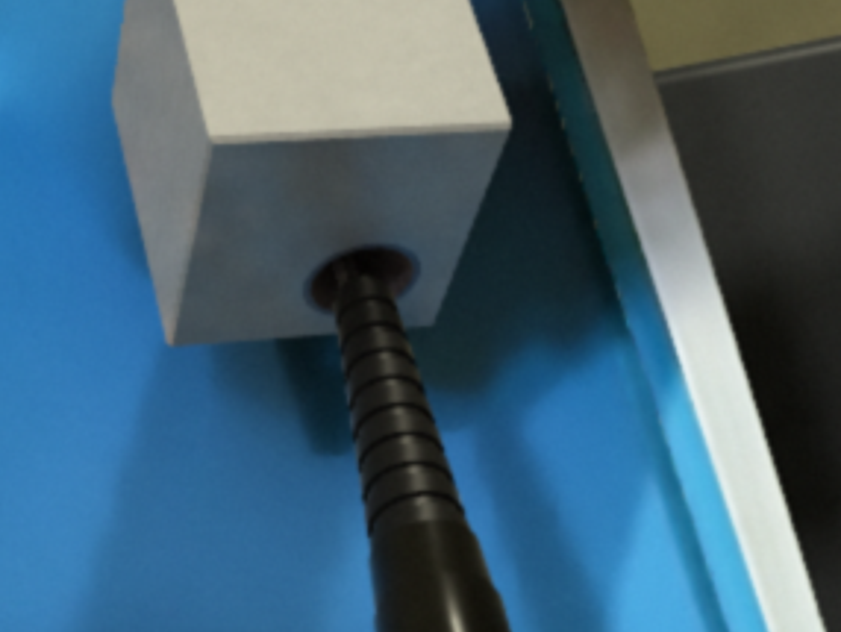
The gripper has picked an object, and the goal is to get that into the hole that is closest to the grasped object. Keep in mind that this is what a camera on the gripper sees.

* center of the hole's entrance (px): (362, 280)
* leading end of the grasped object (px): (361, 292)
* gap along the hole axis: 3.1 mm
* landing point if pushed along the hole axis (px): (354, 268)
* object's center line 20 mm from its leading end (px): (394, 431)
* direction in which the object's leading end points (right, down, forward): [-0.17, -0.75, 0.64]
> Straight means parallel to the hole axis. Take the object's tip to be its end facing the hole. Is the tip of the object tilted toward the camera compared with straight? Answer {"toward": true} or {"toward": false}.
{"toward": false}
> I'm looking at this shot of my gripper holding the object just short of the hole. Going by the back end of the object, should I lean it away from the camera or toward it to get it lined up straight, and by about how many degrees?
Away from the camera, 12°
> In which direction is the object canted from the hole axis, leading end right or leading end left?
right
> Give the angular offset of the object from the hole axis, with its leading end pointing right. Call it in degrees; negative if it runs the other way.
+2
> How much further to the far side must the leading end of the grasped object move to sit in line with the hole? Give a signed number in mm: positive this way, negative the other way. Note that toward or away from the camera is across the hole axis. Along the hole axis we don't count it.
+2.6
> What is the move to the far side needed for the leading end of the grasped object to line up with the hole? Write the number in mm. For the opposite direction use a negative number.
+2.6
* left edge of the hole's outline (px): (310, 295)
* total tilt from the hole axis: 13°
